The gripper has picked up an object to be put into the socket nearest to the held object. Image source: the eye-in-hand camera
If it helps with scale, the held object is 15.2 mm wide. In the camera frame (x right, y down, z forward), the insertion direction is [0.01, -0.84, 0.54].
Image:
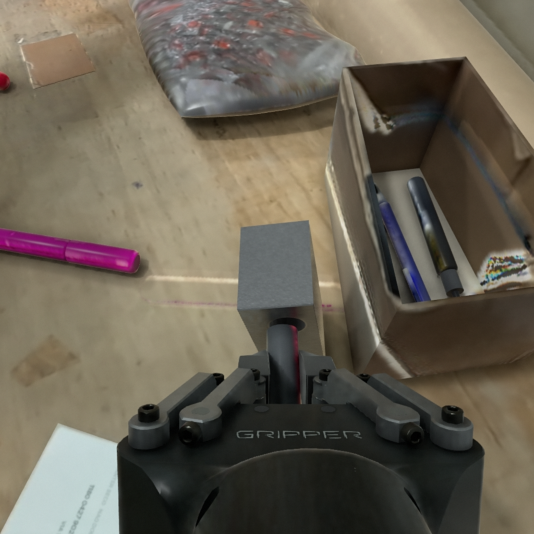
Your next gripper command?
Move the object 2.5 mm right. Then guide it straight in.

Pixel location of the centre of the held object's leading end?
[282, 331]

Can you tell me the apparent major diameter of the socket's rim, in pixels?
36 px

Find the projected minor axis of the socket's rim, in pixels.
16 px

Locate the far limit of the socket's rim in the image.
[287, 333]

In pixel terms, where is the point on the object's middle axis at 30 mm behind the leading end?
[283, 390]

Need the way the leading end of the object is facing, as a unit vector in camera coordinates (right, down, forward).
[0.00, -0.83, 0.55]

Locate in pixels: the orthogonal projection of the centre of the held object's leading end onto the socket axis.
[287, 331]

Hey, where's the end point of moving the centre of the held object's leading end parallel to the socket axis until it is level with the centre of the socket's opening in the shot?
[282, 325]

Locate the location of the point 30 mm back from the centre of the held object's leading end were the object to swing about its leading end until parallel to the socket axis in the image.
[283, 391]

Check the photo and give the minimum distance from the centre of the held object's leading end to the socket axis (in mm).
2.5 mm
